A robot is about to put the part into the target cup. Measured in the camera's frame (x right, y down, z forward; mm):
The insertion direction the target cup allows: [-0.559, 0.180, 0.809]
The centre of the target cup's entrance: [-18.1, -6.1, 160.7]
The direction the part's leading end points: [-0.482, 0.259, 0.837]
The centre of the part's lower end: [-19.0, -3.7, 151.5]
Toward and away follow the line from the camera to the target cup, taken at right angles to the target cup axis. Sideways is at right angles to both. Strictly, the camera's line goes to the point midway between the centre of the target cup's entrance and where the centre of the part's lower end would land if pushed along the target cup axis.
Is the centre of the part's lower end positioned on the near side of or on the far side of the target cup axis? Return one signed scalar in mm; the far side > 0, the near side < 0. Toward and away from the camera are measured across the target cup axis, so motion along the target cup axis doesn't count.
-6.8
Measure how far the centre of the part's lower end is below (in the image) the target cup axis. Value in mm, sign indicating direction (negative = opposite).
1.2
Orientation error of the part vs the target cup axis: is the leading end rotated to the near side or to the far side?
far side
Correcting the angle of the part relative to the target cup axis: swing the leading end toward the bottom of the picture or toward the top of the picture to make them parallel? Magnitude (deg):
up, 6 deg
